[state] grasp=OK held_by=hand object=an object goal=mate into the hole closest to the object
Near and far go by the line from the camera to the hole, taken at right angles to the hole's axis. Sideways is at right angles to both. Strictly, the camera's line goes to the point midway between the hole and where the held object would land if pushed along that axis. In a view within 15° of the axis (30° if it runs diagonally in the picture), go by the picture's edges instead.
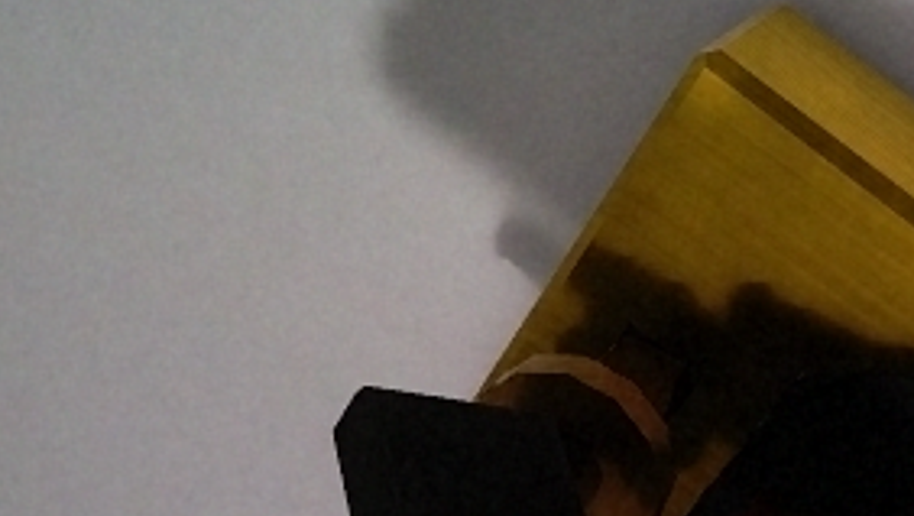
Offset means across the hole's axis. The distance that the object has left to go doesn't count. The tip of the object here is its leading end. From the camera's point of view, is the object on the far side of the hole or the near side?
The near side
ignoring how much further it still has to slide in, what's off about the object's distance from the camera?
it's too close
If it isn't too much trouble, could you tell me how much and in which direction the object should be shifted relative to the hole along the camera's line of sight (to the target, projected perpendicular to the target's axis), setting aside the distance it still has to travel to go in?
3 mm away from the camera
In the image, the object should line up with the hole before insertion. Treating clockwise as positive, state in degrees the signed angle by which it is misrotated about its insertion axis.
-13°
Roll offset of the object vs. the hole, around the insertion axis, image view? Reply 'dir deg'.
ccw 13
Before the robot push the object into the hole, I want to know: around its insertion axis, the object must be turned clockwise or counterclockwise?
Clockwise
